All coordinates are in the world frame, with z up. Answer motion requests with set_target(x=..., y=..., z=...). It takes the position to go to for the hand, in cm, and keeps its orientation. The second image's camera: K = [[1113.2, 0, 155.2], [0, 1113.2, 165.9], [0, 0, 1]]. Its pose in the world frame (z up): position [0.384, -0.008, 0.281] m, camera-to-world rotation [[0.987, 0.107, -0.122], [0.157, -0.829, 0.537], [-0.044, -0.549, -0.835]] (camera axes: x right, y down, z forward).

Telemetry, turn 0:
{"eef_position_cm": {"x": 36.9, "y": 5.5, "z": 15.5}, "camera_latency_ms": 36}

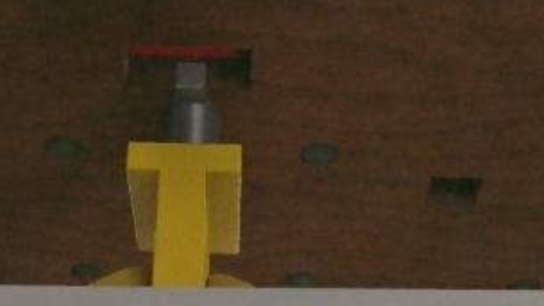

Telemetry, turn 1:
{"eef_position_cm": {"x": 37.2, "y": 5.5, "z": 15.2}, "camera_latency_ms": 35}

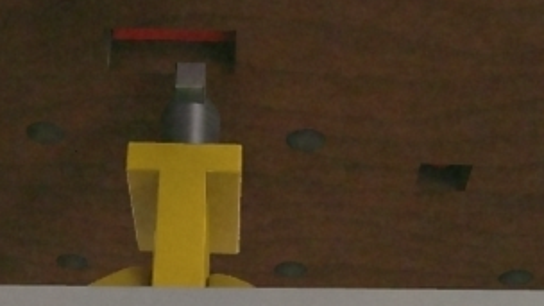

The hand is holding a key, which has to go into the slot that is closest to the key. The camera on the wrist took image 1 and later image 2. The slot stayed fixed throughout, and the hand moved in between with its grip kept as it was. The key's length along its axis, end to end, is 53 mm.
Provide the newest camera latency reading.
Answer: 35 ms

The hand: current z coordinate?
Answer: 15.2
